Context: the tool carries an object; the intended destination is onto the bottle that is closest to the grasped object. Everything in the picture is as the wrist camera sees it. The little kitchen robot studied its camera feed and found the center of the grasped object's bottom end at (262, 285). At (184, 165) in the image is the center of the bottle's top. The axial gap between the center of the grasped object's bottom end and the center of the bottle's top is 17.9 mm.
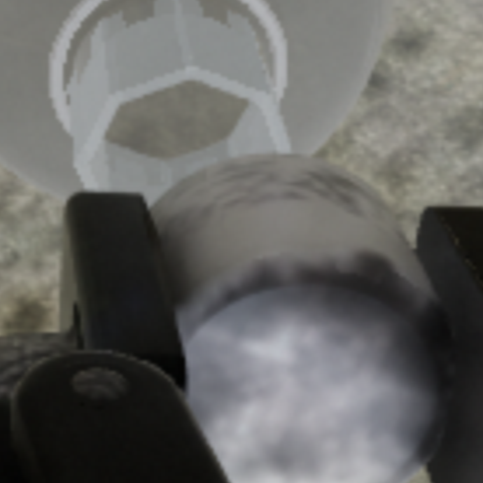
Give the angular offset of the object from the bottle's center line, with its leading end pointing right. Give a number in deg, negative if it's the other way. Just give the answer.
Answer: -2
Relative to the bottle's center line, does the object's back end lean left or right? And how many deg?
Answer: 2 degrees right
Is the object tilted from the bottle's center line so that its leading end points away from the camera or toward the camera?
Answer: away
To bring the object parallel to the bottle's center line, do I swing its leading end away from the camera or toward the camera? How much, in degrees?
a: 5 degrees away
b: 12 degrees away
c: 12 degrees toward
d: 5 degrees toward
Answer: d
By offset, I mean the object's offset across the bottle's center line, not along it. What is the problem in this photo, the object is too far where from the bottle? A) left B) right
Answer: B
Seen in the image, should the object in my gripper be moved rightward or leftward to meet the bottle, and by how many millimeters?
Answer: Leftward, 5 mm
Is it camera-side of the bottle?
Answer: No.
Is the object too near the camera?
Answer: No
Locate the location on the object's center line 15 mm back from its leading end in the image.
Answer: (287, 360)
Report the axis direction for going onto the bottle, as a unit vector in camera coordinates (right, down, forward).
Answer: [0.07, -0.52, 0.85]
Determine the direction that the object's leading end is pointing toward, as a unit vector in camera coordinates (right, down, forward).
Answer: [0.06, -0.43, 0.90]
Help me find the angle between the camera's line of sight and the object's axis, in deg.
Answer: 28
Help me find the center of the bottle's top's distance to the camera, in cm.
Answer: 19.1 cm
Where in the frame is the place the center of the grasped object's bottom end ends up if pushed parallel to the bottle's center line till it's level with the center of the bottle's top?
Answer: (241, 195)
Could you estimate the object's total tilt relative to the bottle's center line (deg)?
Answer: 6
